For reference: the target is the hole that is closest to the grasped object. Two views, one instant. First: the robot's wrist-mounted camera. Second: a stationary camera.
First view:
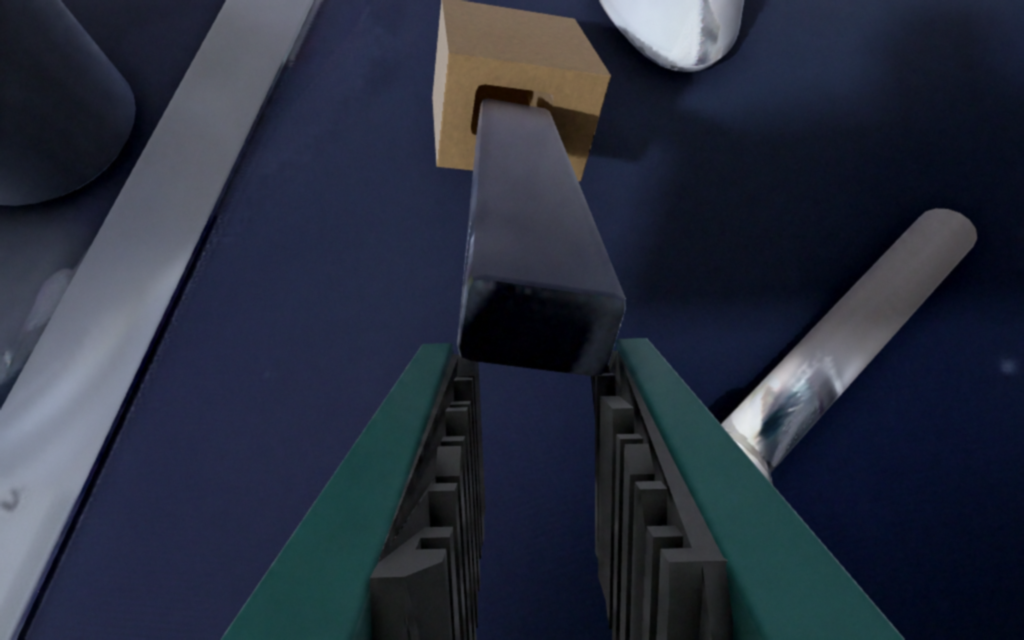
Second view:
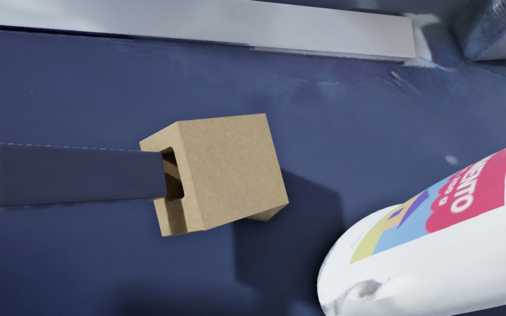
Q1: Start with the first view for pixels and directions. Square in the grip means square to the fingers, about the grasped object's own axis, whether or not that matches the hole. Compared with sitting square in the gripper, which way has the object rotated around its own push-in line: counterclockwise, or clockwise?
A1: It has rotated clockwise, by 12 degrees.

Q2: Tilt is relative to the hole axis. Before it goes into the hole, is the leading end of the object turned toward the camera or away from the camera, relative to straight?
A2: away

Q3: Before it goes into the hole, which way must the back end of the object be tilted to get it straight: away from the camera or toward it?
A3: The back end must be tilted 13° away from the camera.

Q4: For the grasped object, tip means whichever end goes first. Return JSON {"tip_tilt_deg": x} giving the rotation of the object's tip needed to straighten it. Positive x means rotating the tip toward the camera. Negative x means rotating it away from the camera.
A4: {"tip_tilt_deg": 13}

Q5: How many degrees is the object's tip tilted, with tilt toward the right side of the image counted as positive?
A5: 2°

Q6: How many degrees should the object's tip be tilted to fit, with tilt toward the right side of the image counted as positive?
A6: -2°
